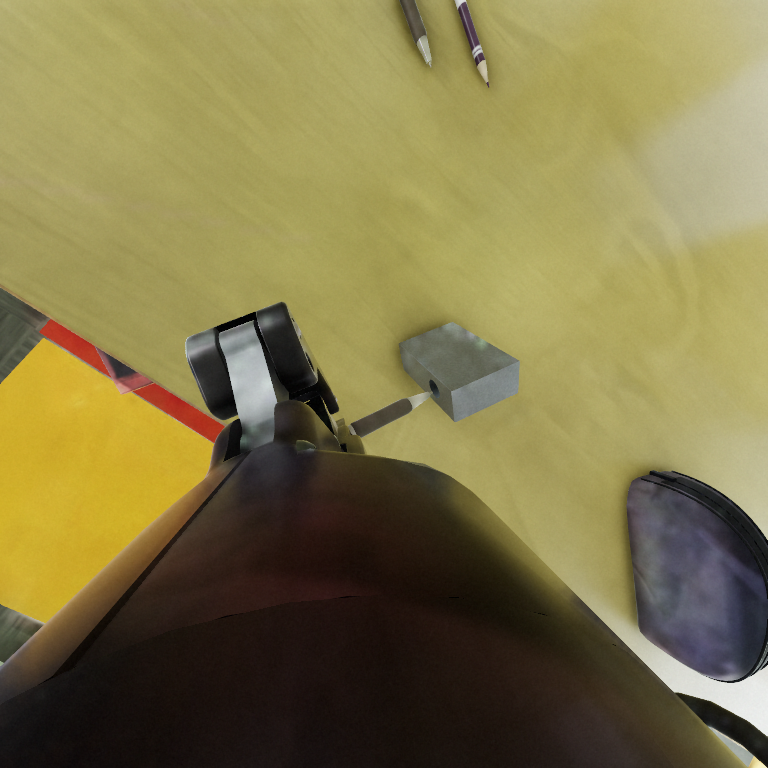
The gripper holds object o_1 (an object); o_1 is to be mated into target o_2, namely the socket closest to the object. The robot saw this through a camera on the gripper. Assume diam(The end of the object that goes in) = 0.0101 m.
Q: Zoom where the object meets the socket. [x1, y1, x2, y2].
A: [380, 350, 480, 450]
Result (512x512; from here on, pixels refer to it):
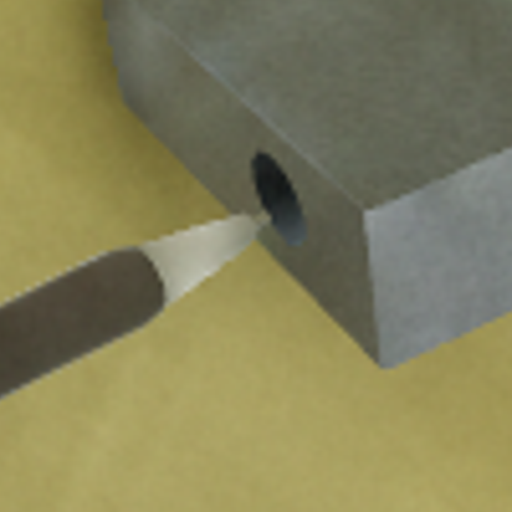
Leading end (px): [268, 217]
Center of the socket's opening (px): [278, 199]
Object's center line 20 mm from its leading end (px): [136, 283]
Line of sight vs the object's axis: 62°
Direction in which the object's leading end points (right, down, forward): [0.85, -0.39, 0.35]
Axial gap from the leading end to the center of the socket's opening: 4.7 mm
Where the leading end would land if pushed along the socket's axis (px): [301, 202]

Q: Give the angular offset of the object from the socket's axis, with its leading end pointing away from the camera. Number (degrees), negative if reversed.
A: 9

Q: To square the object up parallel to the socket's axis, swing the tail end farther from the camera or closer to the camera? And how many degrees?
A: 9° farther

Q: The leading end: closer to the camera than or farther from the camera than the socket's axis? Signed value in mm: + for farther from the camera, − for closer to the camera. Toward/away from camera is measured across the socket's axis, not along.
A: -7.1

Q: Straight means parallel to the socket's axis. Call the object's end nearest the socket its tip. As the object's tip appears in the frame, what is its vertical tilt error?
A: Tip tilted up

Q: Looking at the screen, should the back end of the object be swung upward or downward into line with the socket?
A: upward
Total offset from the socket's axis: 7.3 mm
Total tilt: 9°
